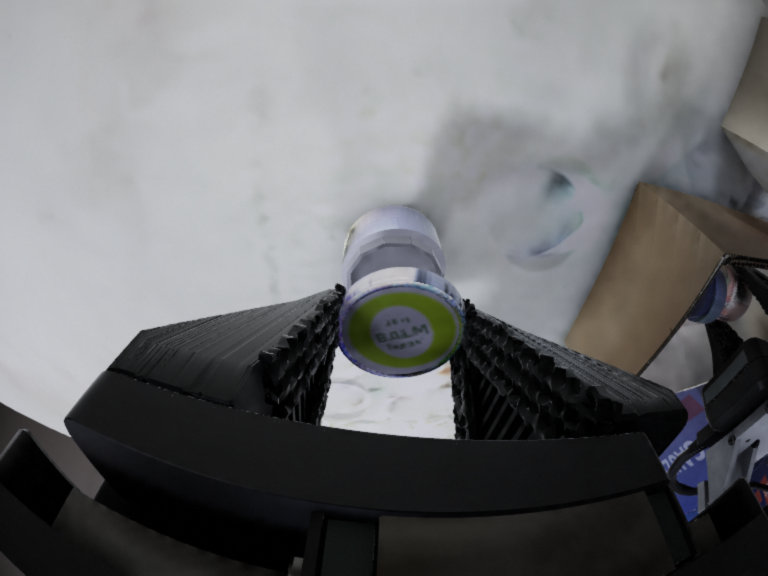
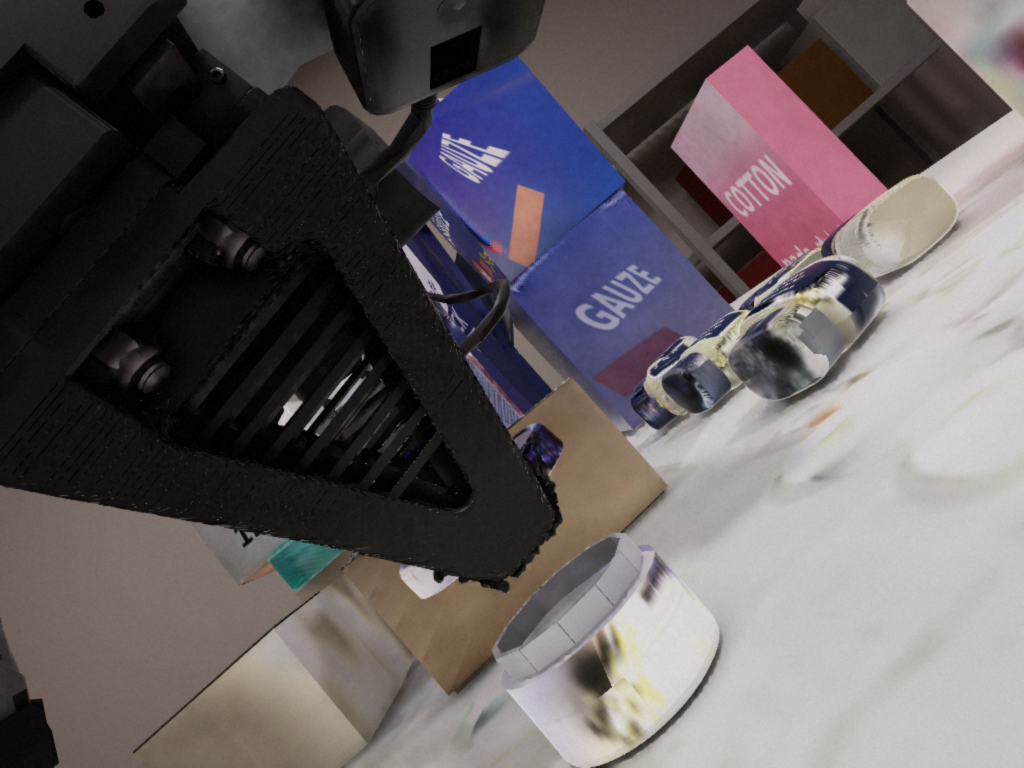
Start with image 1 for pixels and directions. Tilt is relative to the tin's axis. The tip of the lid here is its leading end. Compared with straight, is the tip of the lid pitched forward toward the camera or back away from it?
The tip is pitched back away from the camera.
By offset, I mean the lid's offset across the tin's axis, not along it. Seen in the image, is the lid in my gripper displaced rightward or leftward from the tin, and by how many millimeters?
Rightward, 0.7 mm
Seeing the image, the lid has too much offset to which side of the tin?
The right
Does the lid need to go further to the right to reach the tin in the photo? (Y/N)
N
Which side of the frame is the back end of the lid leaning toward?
Left
